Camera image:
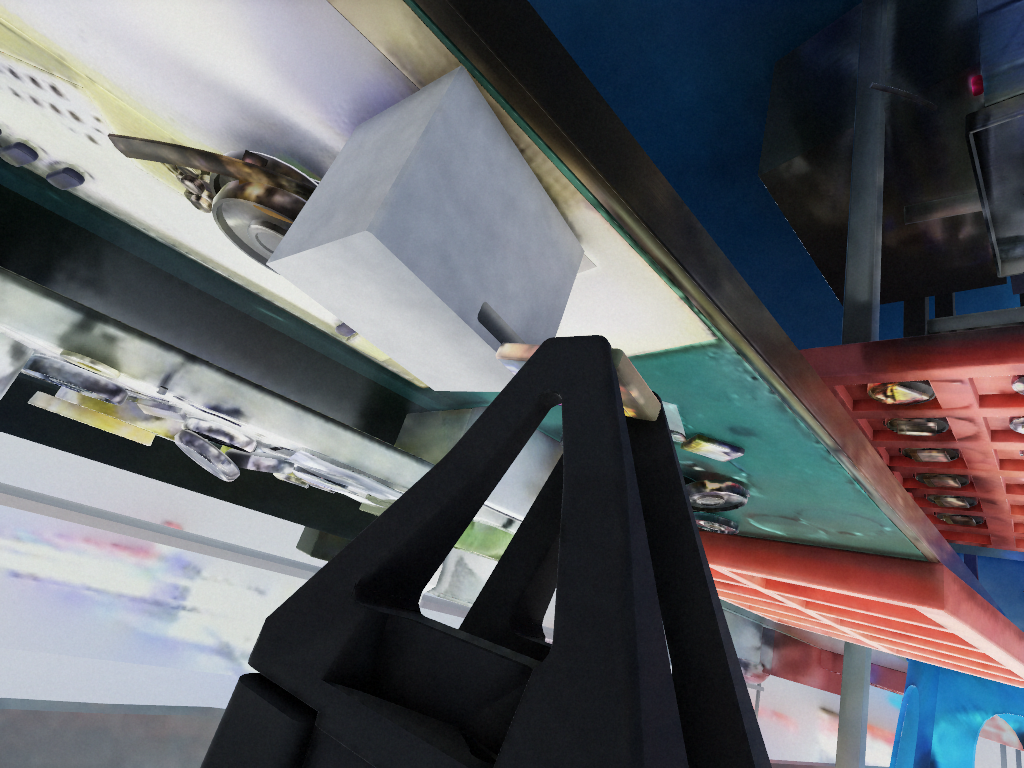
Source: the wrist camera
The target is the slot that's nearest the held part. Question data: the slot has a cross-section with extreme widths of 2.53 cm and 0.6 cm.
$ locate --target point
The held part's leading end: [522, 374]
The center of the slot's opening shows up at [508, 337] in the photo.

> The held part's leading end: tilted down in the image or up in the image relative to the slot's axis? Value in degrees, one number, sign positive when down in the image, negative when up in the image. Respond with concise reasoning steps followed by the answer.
Leading end at [522, 374]
30 mm back along its center line: [627, 385]
If it were straight, that would be at [630, 372]
The difference has a component of 12.5 px down in the image
At about 4.59 px/mm, that's 12.5 / 4.59 = 2.7 mm
Its tail end leans asin(2.7 / 30) = 5° that way, so its leading end points up in the image
So: -5
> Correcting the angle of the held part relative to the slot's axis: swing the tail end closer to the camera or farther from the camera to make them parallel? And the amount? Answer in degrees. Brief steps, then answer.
Leading end at [522, 374]
30 mm back along its center line: [627, 385]
If it were straight, that would be at [630, 372]
The difference has a component of 3.6 px closer to the camera
At about 2.07 px/mm, that's 3.6 / 2.07 = 1.7 mm
Its tail end leans asin(1.7 / 30) = 3° that way, so its leading end points farther from the camera
So: 3° farther
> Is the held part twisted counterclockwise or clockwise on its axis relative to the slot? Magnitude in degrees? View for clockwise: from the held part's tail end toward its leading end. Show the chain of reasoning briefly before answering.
Across its leading end, its midline runs from [519, 382] to [526, 366]
Matched to the slot, that would run from [519, 382] to [526, 366]
So it's rolled about 0°
So: 0°
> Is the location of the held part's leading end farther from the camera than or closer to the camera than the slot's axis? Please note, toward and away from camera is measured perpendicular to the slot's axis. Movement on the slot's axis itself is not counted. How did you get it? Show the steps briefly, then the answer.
Leading end at [522, 374], slot at [508, 337]
Gap along the axis ≈ 6.2 mm
Pushed straight in, it lands at [504, 374]
Its miss has a component of 5.7 px closer to the camera
Scale that way ≈ 2.4 px/mm
Offset = 5.7 / 2.4 = 2.4 mm
So: Closer
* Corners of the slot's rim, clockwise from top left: [484, 299], [535, 353], [529, 371], [476, 318]
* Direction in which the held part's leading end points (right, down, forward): [-0.74, -0.10, 0.67]
